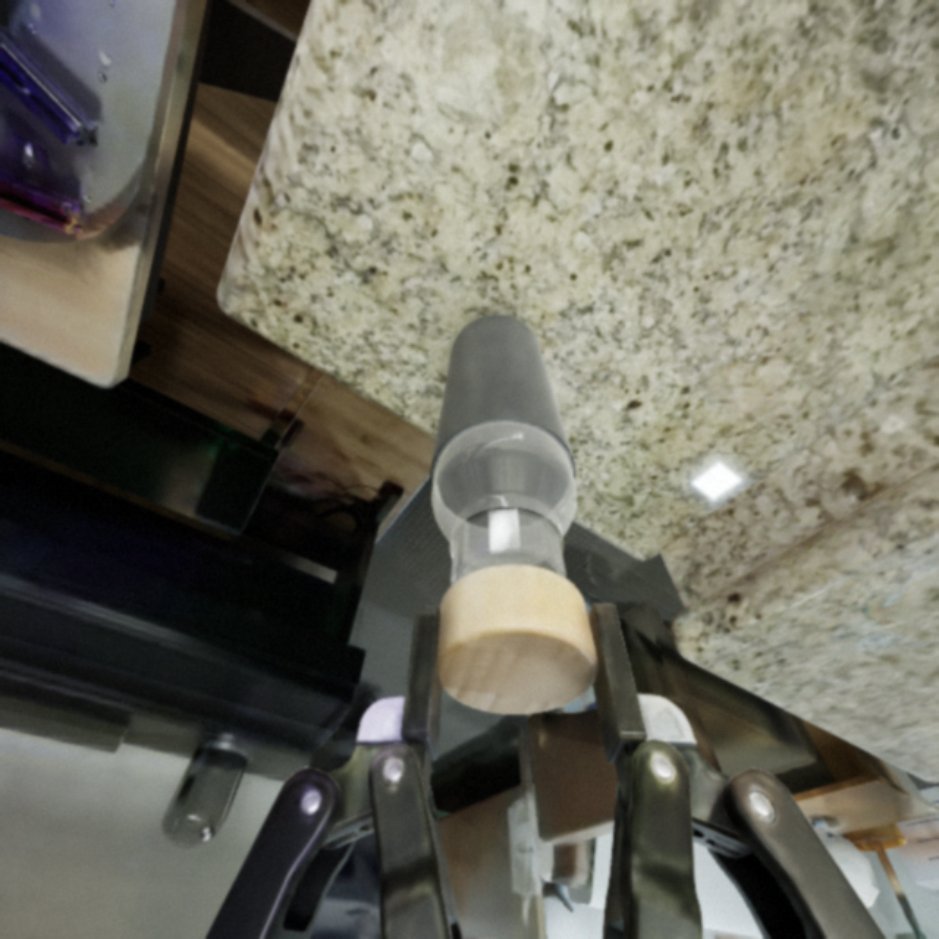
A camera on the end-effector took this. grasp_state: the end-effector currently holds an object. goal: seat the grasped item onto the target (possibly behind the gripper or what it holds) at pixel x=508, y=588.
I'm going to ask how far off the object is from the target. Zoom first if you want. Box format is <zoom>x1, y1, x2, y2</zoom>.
<zoom>400, 500, 610, 710</zoom>
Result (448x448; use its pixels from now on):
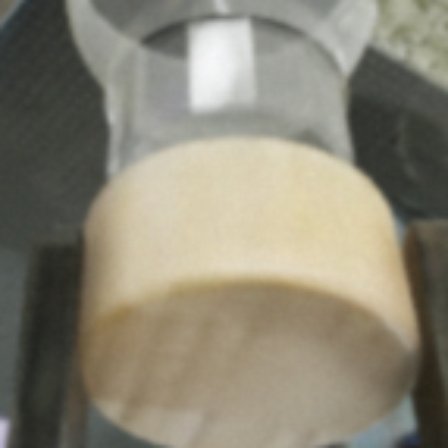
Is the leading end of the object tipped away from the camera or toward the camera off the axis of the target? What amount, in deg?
Away, 1°
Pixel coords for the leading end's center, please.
[236, 238]
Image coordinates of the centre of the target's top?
[230, 187]
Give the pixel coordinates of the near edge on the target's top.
[225, 100]
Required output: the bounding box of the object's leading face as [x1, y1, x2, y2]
[84, 133, 392, 324]
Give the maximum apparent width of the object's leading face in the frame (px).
308 px
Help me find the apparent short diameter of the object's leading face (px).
191 px
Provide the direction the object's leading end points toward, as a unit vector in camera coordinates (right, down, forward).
[0.02, -0.58, 0.81]
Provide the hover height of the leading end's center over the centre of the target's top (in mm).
12 mm
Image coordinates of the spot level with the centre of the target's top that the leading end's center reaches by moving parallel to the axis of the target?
[233, 177]
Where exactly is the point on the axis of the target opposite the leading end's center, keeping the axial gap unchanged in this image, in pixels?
[234, 247]
